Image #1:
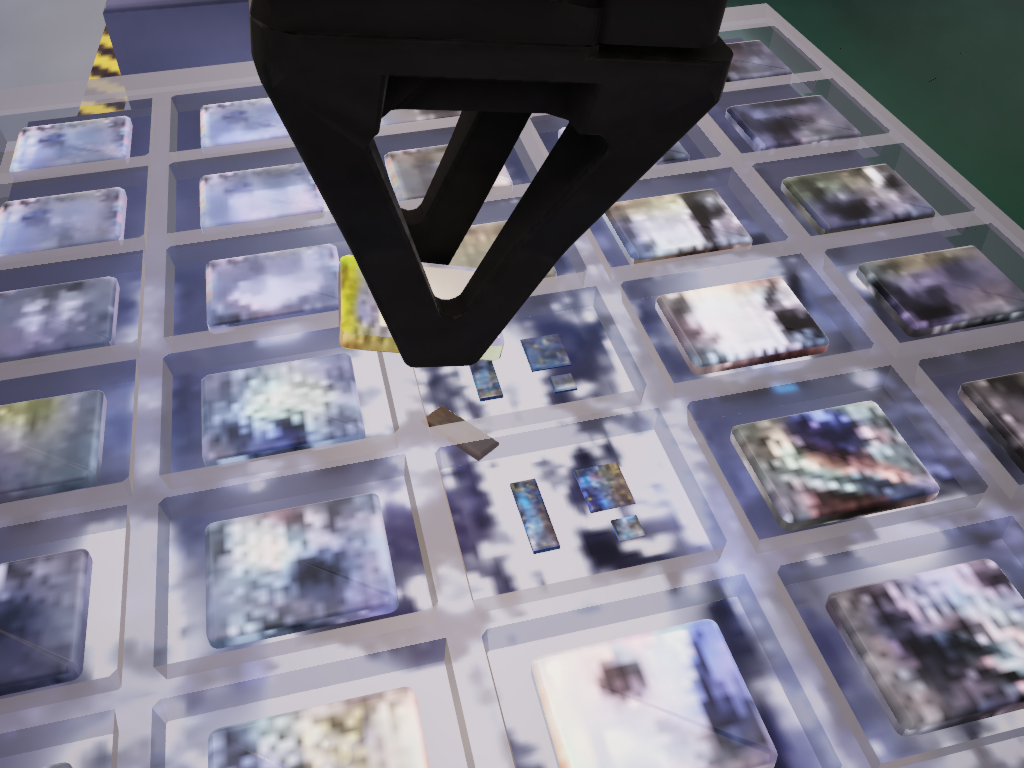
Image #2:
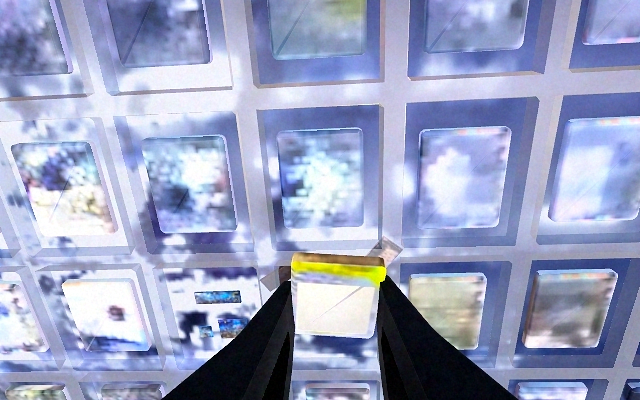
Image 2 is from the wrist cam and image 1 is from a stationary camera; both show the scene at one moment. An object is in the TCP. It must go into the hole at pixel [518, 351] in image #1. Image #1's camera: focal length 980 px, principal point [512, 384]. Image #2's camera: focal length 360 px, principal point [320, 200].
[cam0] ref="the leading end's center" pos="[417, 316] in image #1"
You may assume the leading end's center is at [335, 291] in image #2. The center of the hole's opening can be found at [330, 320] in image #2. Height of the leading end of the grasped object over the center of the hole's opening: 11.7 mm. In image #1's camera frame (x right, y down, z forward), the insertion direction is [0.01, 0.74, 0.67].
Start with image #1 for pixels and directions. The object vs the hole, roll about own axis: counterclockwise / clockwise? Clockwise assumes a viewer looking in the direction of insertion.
Clockwise

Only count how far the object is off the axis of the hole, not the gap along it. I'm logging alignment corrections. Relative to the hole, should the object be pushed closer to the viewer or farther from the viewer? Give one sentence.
It should be pushed farther from the viewer.

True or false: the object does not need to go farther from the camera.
False

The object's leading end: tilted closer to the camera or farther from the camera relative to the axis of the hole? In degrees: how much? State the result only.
Closer, 1.3°

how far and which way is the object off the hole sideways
21.1 mm left

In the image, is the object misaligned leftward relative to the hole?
Yes
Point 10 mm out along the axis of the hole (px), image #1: [518, 314]
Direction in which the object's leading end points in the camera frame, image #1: [-0.22, 0.75, 0.63]
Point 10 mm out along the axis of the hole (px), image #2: [329, 340]
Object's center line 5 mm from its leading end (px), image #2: [335, 304]
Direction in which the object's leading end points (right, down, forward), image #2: [0.04, -0.57, 0.82]
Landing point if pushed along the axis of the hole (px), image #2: [335, 270]
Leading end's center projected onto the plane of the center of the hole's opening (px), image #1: [421, 359]
